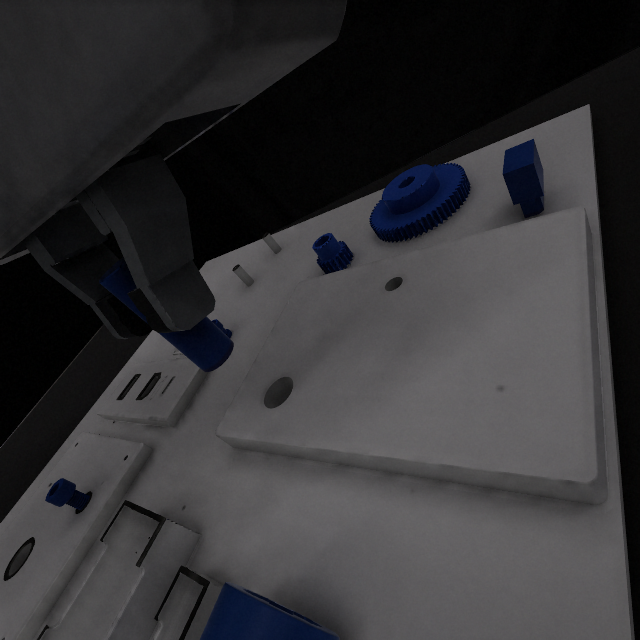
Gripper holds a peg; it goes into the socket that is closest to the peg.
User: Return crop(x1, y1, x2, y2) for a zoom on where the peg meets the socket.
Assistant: crop(80, 240, 330, 490)
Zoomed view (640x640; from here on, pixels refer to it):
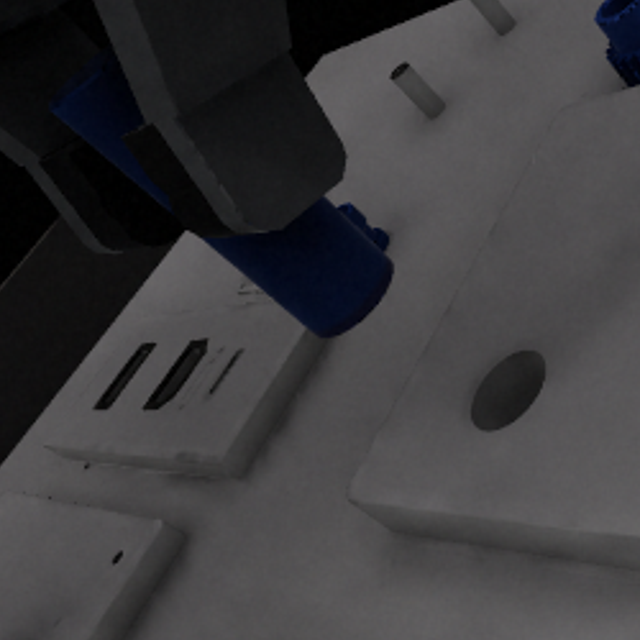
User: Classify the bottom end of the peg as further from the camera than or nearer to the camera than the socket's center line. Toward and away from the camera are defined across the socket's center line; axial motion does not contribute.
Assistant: nearer
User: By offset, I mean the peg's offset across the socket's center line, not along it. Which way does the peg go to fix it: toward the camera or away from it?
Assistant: Away from the camera, 3 mm.
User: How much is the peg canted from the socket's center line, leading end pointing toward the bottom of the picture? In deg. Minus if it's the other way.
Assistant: +1
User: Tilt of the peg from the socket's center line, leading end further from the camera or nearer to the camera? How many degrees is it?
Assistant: 0°
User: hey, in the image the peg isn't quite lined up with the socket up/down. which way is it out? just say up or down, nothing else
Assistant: down
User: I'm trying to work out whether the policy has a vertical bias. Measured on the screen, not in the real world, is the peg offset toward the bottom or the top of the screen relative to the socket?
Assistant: Bottom
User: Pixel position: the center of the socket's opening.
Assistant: (507,389)
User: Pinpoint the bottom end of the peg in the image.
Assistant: (355,298)
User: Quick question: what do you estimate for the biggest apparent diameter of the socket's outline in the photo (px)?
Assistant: 96 px
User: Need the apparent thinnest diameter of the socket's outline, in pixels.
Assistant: 52 px
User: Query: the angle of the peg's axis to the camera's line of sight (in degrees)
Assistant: 66°
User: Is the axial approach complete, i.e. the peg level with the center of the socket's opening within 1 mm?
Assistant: no
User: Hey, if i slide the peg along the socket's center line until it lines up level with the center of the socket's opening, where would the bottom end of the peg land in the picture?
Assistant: (495,418)
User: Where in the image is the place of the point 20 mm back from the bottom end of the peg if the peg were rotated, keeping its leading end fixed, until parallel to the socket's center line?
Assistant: (259,216)
